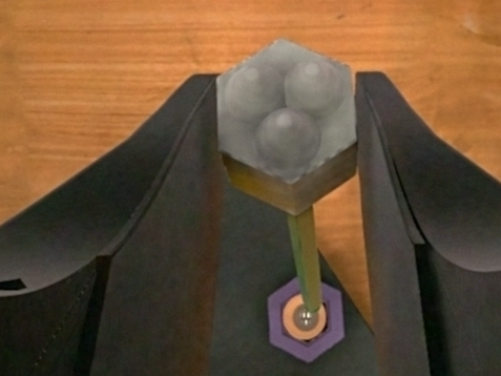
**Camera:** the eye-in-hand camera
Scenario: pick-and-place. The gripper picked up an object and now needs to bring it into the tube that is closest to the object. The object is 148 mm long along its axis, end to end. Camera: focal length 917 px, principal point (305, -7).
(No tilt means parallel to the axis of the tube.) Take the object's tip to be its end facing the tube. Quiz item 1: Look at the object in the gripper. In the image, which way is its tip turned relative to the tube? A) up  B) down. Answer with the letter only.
B
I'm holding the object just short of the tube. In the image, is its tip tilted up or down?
Down
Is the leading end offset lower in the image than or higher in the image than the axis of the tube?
Higher
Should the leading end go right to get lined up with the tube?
No
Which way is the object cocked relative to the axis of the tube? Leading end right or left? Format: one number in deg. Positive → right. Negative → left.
+2
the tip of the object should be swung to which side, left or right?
left
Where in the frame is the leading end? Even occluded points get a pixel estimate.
(312, 306)
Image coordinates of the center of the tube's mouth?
(304, 316)
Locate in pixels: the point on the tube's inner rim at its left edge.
(286, 316)
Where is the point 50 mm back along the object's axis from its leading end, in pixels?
(306, 262)
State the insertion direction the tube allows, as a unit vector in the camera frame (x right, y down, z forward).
[0.01, 0.34, 0.94]
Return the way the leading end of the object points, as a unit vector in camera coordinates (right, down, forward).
[0.03, 0.49, 0.87]
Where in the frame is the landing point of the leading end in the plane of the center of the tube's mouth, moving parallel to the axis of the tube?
(312, 307)
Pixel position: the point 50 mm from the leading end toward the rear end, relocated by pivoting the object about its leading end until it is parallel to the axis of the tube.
(313, 302)
